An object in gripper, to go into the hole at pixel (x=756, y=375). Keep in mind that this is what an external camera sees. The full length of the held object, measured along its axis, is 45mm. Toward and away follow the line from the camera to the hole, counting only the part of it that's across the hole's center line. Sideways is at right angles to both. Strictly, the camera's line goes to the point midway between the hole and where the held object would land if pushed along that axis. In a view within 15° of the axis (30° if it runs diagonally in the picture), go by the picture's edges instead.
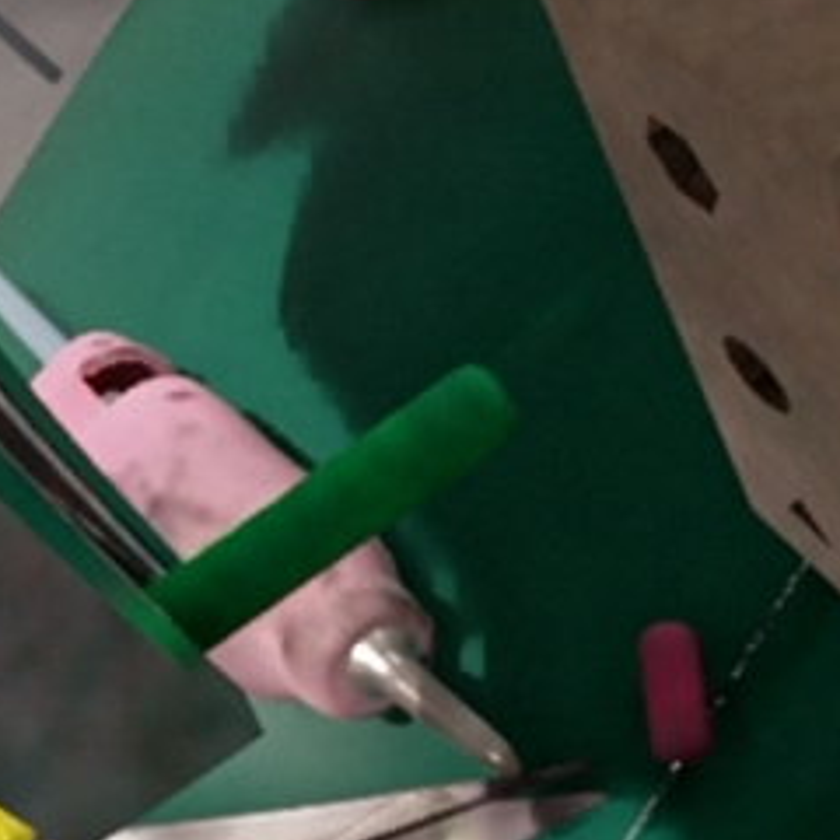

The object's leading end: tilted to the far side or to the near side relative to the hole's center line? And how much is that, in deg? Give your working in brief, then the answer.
Leading end at (502,391)
20 mm back along its center line: (264,560)
If it were straight, that would be at (266,561)
The difference has a component of 1.1 px to the near side
At about 2.36 px/mm, that's 1.1 / 2.36 = 0.5 mm
Its rear end leans asin(0.5 / 20) = 1° that way, so its leading end points to the far side
Answer: Far side, 1 degree
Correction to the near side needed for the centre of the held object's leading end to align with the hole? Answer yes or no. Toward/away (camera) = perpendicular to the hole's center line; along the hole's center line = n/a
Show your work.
Leading end at (502,391), hole at (756,375)
Gap along the axis ≈ 13.5 mm
Pushed straight in, it lands at (657,275)
Its miss has a component of 16.3 px to the far side
Scale that way ≈ 3.57 px/mm
Offset = 16.3 / 3.57 = 4.6 mm
Answer: Yes
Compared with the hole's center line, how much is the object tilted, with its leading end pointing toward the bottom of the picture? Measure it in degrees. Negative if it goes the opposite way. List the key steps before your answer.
Leading end at (502,391)
20 mm back along its center line: (264,560)
If it were straight, that would be at (266,561)
The difference has a component of 2.4 px toward the top of the picture
At about 15.0 px/mm, that's 2.4 / 15.0 = 0.2 mm
Its rear end leans asin(0.2 / 20) = 1° that way, so its leading end points toward the bottom of the picture
Answer: +1
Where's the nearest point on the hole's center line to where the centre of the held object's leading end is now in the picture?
(595,501)
